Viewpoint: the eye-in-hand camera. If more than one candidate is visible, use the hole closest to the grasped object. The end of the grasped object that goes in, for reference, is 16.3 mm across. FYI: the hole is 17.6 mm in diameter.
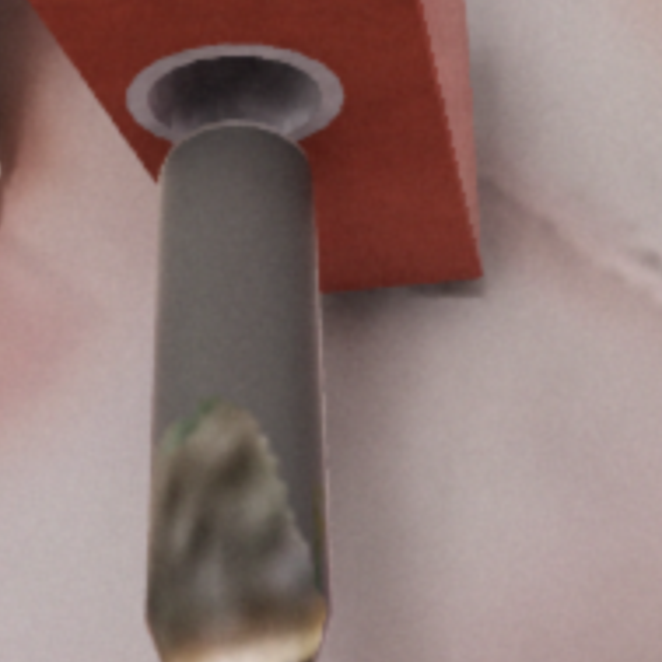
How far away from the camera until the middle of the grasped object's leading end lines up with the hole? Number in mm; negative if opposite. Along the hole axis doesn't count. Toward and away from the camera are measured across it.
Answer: -8.4
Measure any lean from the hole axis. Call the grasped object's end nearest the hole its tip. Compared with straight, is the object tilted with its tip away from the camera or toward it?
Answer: It's tilted with its tip away from the camera.
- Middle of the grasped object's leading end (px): (236,171)
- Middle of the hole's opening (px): (234,101)
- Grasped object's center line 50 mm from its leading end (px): (236,604)
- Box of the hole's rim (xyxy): [147, 55, 323, 141]
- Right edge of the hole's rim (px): (323,100)
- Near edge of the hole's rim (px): (234,55)
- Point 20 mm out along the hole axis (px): (236,286)
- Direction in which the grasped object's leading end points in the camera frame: [0.02, -0.84, 0.54]
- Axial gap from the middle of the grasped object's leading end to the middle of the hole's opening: 3.7 mm
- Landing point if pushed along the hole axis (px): (235,140)
